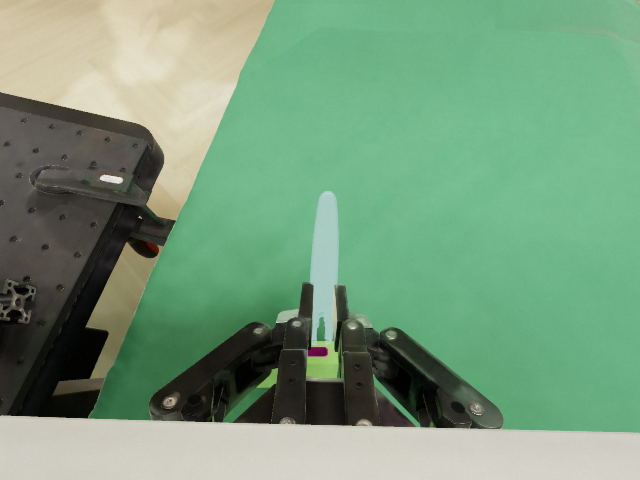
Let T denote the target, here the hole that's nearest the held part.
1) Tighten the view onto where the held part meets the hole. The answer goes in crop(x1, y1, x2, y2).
crop(260, 270, 370, 380)
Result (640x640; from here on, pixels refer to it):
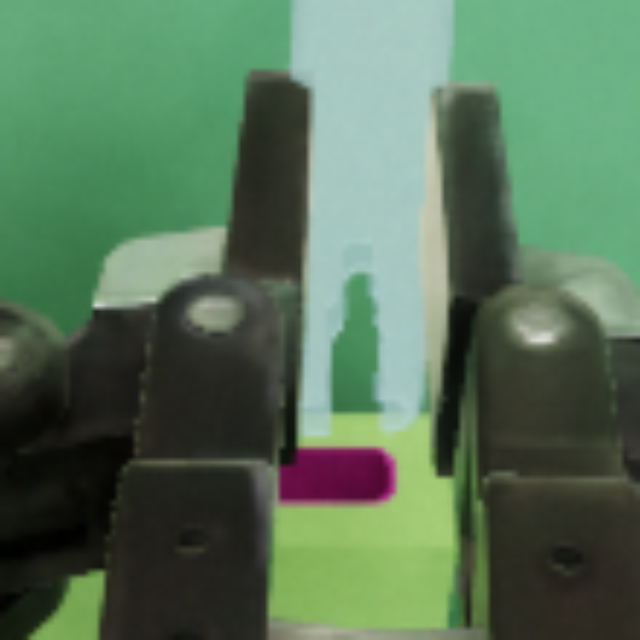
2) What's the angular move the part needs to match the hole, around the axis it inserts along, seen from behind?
5 degrees clockwise
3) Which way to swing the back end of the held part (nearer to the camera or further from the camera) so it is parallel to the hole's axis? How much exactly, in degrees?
9° nearer
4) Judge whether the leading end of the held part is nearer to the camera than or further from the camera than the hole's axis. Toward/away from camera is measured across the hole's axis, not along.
further
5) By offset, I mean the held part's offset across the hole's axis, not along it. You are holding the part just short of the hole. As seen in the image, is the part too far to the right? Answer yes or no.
Yes
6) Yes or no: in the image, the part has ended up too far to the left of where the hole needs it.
No
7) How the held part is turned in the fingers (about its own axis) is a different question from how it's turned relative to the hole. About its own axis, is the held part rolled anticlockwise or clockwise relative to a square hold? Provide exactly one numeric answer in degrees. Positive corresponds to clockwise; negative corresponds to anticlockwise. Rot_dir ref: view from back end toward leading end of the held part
-7
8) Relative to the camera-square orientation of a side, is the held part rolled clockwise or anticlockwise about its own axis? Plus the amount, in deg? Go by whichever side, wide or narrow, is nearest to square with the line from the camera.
9° anticlockwise
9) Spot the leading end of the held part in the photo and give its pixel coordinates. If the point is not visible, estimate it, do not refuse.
(352, 415)
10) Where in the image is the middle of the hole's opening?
(317, 475)
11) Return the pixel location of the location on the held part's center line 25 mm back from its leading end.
(360, 264)
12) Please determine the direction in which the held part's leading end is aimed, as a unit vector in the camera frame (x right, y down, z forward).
[-0.03, 0.85, 0.52]
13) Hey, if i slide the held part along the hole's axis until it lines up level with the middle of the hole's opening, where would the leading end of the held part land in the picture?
(349, 465)
